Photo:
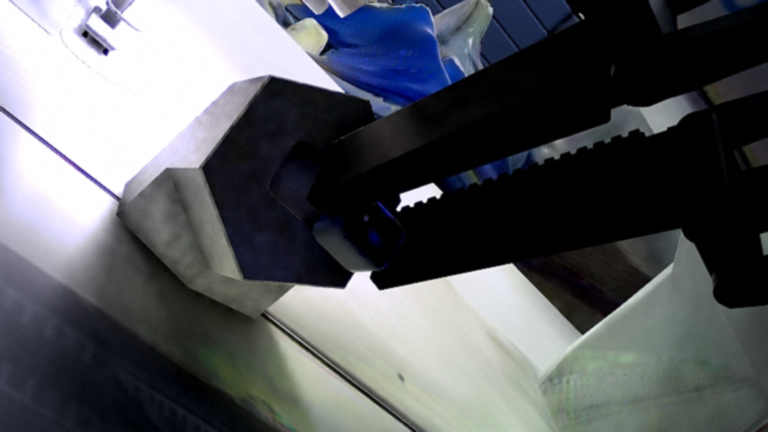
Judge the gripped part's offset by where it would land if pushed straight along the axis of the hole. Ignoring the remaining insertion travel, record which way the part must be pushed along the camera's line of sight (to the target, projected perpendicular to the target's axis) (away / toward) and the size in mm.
Toward, 3.4 mm
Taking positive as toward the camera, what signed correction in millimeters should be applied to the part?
+3.4 mm
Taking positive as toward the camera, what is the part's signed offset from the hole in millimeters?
-3.4 mm
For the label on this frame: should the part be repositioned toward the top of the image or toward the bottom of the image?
Top
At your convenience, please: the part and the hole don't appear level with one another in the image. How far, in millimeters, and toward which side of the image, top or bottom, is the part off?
Toward the bottom, 11.7 mm
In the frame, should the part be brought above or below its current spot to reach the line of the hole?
Above
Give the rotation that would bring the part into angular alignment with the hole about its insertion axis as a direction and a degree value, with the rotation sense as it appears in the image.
anticlockwise 4.9 deg
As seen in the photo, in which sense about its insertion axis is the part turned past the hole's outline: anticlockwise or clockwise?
clockwise
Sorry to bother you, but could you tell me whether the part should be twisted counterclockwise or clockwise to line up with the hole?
Counterclockwise
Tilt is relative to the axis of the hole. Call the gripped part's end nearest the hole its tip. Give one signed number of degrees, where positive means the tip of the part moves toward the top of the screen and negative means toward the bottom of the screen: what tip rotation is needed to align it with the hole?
9.0
